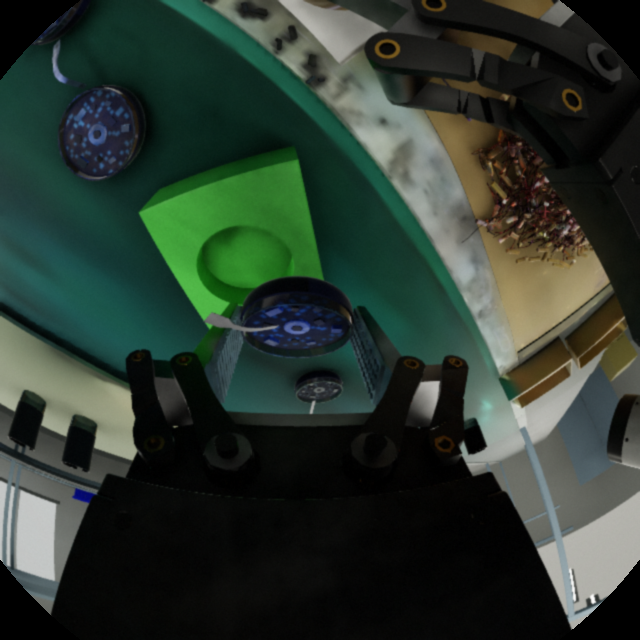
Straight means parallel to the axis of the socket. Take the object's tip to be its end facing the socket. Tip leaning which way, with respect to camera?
Toward the camera.
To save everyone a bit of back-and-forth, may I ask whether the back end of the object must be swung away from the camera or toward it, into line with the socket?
Toward
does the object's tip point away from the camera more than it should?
no
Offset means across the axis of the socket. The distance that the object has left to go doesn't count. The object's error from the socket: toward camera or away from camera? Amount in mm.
Away from camera, 3.6 mm.
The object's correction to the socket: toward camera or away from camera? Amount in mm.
Toward camera, 3.6 mm.
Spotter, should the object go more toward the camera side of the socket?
Yes
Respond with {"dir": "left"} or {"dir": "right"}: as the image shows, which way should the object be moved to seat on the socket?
{"dir": "left"}
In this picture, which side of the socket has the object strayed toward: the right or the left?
It has strayed toward the right.
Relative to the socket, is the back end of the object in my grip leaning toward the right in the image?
No
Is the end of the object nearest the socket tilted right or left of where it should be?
right
